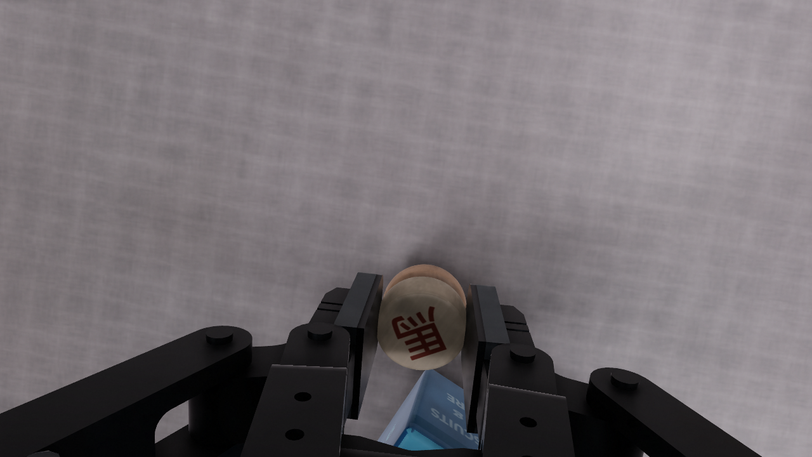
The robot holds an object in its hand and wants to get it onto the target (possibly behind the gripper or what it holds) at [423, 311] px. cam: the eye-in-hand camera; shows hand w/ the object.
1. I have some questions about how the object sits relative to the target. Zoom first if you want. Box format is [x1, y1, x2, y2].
[350, 230, 500, 380]
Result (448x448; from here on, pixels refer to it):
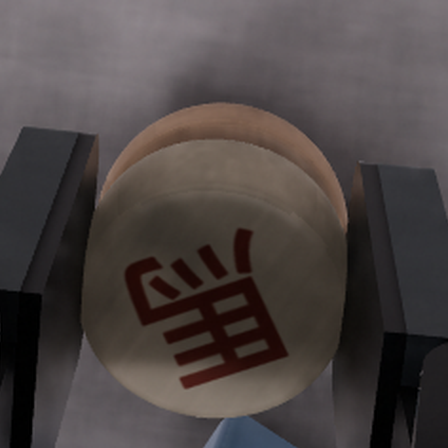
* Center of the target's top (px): (220, 242)
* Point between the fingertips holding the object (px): (215, 277)
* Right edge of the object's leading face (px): (347, 253)
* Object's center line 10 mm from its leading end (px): (211, 306)
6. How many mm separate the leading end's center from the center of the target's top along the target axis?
Hard to tell when looking along the axis: probably 0 to 8 mm. A side view would help.
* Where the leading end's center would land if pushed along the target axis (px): (218, 237)
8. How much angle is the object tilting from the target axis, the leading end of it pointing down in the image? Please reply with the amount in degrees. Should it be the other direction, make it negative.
-14.7
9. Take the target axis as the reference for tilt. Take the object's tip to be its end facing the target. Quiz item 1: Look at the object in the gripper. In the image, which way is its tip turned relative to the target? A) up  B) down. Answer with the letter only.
A
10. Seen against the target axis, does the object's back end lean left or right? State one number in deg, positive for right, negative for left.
-1.0
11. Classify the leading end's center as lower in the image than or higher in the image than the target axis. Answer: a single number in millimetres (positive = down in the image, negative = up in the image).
-0.5
